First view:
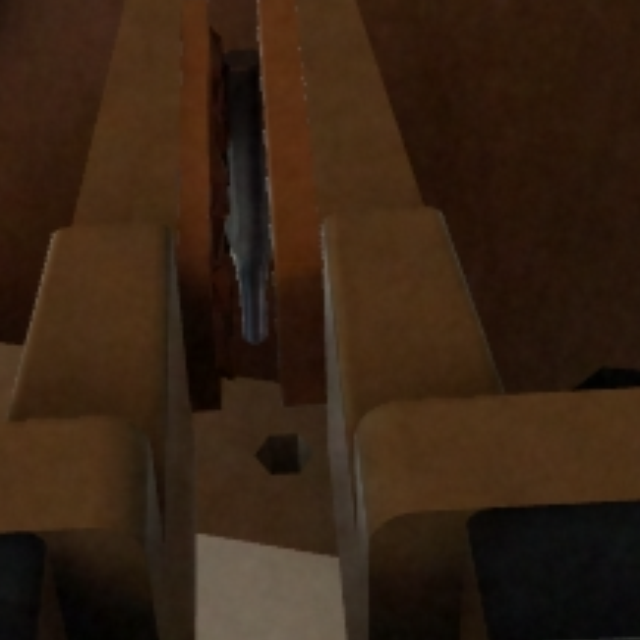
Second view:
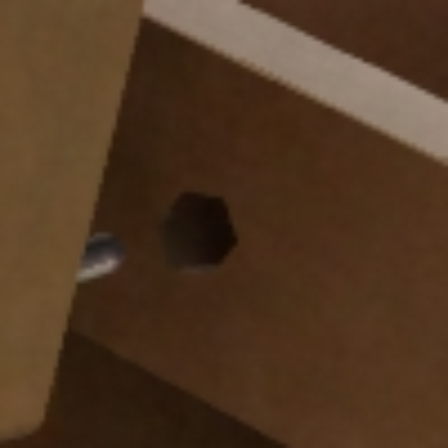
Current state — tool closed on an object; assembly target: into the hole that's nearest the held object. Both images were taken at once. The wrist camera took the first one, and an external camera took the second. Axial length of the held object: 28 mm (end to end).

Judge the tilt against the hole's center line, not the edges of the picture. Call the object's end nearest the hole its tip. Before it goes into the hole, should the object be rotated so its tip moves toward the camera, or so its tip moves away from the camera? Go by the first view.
It should be rotated so its tip moves away from the camera.
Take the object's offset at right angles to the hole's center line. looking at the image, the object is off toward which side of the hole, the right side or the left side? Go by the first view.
the left side
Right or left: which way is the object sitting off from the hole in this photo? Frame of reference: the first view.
left
